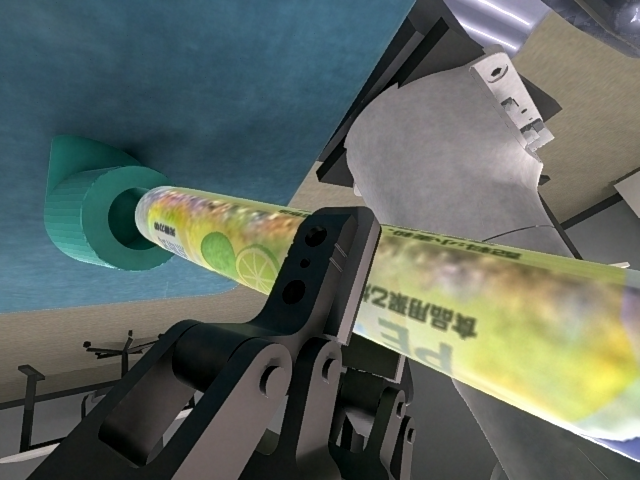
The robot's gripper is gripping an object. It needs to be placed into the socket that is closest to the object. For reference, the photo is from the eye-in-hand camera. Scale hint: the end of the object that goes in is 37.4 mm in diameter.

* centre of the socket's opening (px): (141, 219)
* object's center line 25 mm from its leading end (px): (184, 221)
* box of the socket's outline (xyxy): [108, 187, 170, 250]
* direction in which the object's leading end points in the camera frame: [-0.76, -0.19, 0.63]
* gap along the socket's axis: 13 mm
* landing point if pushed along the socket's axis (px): (153, 214)

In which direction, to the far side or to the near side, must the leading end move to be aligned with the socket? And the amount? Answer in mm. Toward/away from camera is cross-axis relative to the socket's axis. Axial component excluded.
7 mm to the near side

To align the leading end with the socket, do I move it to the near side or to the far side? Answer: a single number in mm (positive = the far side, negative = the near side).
-7

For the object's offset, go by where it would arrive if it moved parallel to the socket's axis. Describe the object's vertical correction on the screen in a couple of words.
Move it down

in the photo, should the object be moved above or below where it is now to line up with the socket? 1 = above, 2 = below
2

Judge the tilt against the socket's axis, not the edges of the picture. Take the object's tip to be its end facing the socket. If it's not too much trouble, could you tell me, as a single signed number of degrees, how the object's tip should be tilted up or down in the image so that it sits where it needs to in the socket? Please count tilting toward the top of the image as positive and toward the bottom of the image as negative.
-8°

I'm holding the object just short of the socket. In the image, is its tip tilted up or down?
Up

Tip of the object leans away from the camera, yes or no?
Yes

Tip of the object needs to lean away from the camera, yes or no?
No
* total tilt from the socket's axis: 10°
